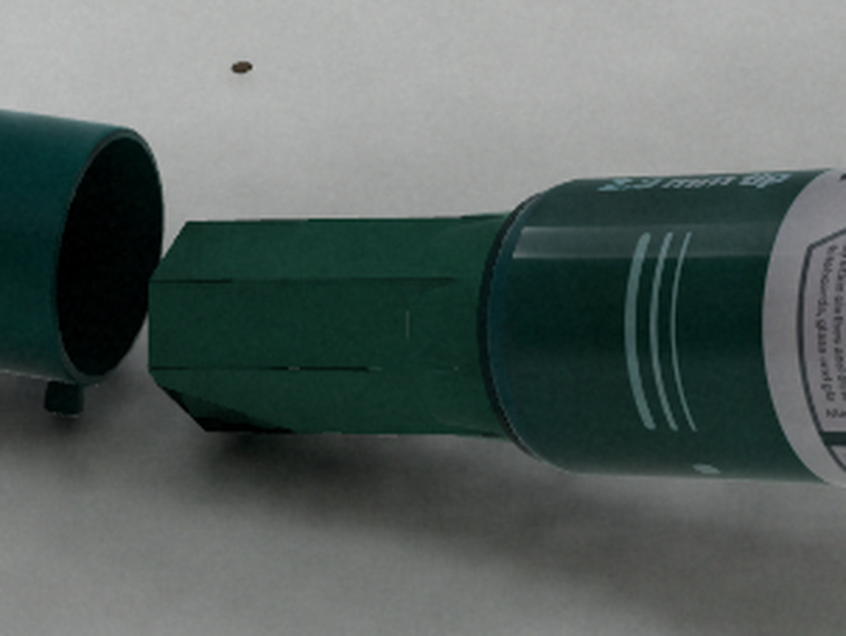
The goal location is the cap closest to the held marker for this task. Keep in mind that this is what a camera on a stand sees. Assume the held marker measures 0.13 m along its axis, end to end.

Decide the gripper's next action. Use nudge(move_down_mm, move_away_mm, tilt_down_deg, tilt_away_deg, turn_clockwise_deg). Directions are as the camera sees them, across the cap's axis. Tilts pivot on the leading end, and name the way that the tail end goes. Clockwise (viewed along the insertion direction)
nudge(-3.6, -0.6, 8, 14, 0)
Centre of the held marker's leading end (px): (211, 327)
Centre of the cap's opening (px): (108, 257)
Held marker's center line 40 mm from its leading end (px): (700, 326)
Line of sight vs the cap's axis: 65.5 deg
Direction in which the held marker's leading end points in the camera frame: [-0.77, 0.03, 0.63]
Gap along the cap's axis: 8.4 mm
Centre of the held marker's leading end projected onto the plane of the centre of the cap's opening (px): (103, 308)
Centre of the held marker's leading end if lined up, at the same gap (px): (216, 275)
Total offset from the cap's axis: 3.6 mm
